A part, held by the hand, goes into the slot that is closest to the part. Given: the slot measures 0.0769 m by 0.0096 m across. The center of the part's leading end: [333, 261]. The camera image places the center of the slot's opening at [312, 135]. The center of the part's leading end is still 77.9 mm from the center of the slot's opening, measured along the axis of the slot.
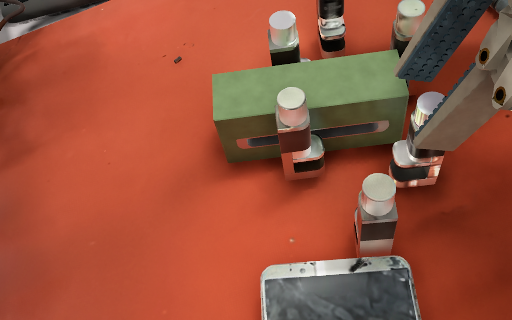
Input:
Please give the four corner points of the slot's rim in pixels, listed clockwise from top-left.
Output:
[246, 138], [378, 121], [378, 131], [248, 147]
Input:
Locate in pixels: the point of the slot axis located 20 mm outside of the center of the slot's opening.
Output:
[316, 164]
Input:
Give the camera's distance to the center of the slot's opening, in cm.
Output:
32.0 cm
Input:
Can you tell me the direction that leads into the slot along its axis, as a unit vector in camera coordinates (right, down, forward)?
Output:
[-0.06, -0.84, 0.53]
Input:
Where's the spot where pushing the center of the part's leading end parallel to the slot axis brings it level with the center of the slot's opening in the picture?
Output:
[315, 137]
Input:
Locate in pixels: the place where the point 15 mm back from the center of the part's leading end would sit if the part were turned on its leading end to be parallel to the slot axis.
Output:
[337, 290]
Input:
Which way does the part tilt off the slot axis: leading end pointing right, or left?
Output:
Right
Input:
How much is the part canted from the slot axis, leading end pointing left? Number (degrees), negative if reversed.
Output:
-2
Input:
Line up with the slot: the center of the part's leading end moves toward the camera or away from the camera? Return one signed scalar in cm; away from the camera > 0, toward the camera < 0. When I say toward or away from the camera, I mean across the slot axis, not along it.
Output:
-0.3
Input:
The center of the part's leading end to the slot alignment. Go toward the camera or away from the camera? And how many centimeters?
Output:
0.3 cm toward
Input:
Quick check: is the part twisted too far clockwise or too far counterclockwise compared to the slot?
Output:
clockwise
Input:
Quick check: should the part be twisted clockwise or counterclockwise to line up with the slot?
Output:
counterclockwise
